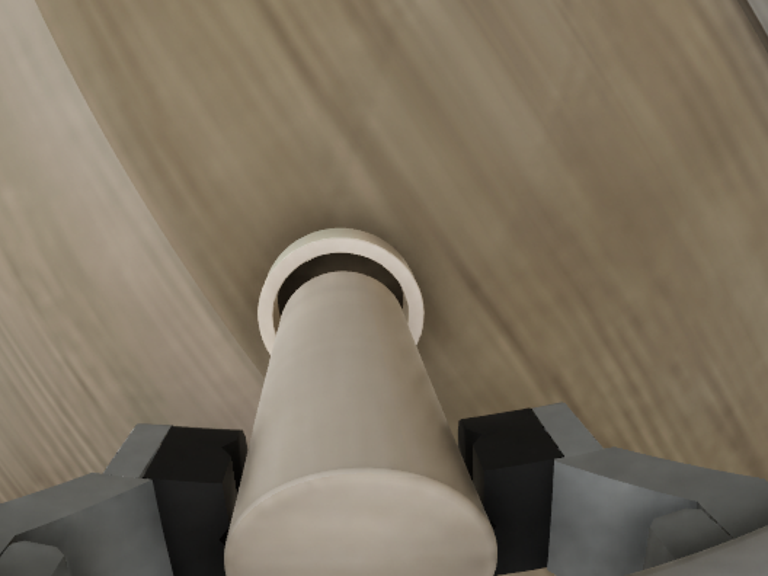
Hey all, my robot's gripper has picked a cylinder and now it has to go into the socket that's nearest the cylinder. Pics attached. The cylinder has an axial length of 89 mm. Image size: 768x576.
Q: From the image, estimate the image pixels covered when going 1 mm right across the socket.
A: 4.2
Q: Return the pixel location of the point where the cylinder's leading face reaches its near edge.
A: (340, 270)
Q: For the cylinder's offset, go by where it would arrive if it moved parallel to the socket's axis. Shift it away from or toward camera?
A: Toward
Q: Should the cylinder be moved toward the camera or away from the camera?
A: toward the camera
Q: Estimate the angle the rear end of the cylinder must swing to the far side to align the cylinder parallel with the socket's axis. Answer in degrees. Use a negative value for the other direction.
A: -0.8
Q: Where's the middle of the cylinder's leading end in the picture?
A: (342, 329)
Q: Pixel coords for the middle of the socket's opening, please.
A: (340, 317)
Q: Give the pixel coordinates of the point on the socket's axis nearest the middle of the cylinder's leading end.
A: (340, 322)
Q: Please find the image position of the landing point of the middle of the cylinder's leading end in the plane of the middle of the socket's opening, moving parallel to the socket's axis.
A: (342, 323)
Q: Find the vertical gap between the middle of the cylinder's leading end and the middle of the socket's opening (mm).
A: 4.1
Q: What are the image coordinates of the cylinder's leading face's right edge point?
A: (405, 326)
